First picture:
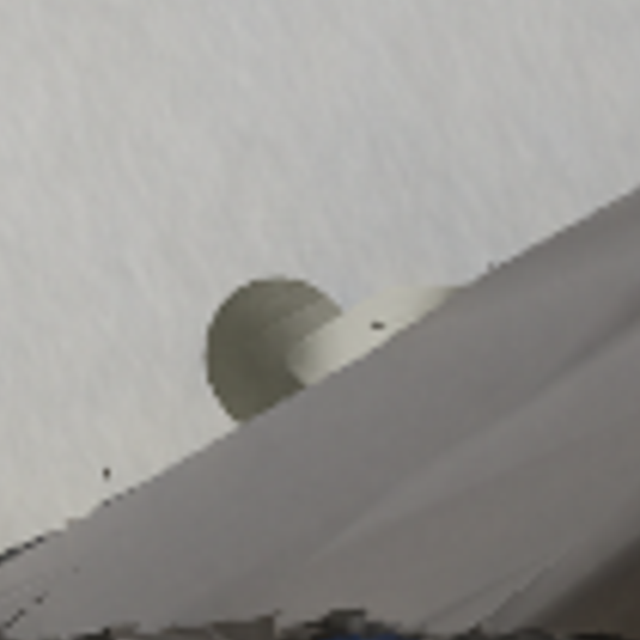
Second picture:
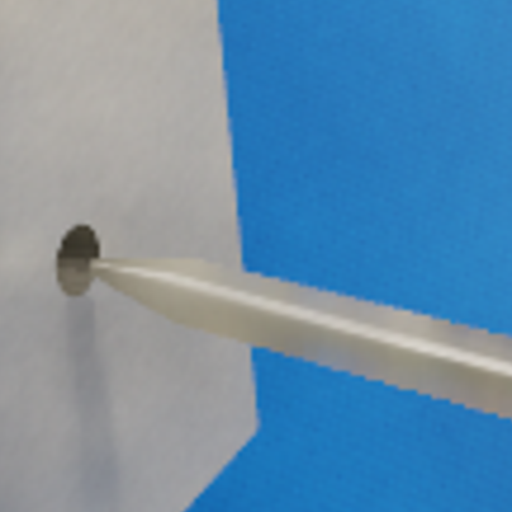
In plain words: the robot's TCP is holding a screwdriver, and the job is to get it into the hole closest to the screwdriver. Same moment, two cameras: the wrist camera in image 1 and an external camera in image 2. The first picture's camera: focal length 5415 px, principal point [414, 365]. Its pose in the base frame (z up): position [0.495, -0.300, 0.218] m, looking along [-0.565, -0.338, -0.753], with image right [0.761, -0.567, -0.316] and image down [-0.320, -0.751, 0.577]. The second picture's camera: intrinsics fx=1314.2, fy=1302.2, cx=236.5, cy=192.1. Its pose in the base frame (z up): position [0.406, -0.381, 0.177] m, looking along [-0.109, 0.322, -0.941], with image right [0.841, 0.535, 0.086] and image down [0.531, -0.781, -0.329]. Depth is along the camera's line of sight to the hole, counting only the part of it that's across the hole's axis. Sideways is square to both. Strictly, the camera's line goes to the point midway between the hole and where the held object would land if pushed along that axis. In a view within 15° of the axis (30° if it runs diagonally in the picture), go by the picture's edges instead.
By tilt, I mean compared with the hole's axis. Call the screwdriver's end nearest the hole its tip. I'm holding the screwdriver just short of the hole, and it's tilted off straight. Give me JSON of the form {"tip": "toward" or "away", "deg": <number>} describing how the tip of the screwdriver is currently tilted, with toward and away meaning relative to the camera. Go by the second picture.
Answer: {"tip": "away", "deg": 9}
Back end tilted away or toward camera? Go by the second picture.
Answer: toward
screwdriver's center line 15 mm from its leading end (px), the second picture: [253, 310]
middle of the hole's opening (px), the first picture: [283, 359]
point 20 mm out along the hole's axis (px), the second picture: [318, 295]
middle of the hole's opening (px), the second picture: [78, 260]
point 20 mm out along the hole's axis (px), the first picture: [496, 244]
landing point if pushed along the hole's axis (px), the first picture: [289, 369]
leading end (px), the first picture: [306, 360]
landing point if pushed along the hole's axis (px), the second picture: [75, 264]
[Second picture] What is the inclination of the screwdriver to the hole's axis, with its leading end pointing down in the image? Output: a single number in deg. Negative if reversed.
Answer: -5
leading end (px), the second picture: [95, 267]
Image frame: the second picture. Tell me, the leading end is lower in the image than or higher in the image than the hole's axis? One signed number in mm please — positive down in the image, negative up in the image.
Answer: 0
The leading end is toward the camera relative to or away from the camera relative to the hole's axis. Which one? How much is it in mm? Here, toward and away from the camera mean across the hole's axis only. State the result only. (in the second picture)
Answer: 0 mm
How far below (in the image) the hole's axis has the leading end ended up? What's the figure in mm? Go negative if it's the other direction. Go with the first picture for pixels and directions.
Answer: 0
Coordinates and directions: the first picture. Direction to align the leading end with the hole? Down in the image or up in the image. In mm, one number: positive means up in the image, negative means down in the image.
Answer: 0
